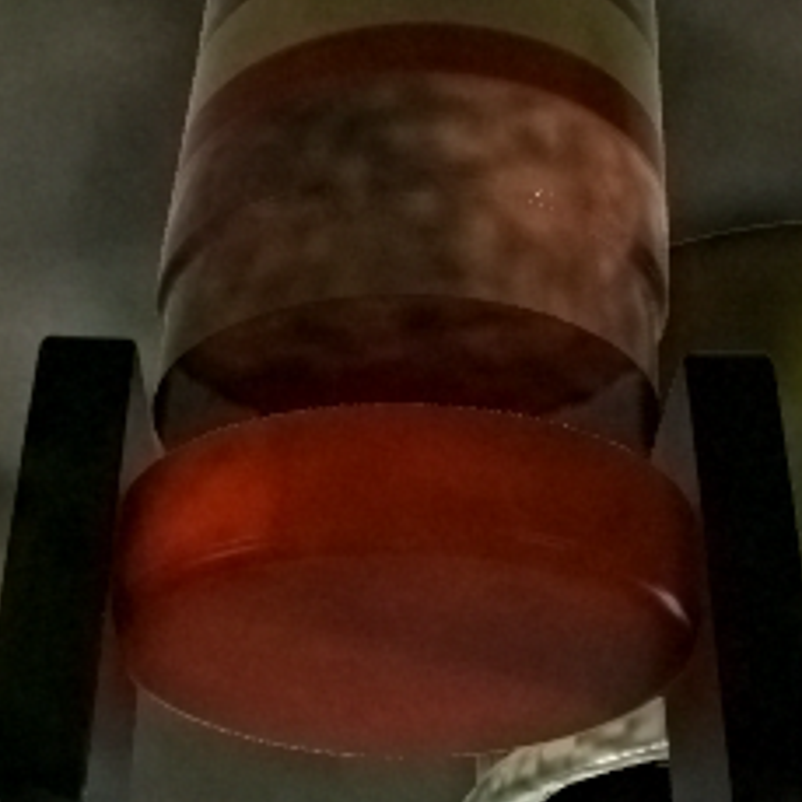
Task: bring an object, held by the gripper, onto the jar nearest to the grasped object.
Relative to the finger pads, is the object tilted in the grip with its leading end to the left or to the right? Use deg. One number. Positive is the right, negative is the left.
+1
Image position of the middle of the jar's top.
(404, 430)
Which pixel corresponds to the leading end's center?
(405, 544)
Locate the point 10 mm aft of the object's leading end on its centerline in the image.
(403, 664)
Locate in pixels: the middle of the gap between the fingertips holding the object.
(405, 393)
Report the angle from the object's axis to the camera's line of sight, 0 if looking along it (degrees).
64°
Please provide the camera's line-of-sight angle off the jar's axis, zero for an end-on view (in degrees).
61°
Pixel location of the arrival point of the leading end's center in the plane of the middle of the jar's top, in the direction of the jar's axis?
(407, 427)
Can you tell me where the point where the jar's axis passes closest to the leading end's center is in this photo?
(402, 546)
